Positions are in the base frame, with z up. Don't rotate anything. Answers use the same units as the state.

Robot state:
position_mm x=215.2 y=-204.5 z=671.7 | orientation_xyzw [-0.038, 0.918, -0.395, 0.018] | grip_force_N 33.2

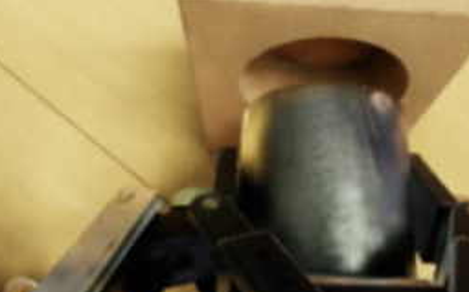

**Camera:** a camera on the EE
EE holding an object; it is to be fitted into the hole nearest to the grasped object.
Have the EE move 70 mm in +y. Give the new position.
x=215.2 y=-134.5 z=671.7
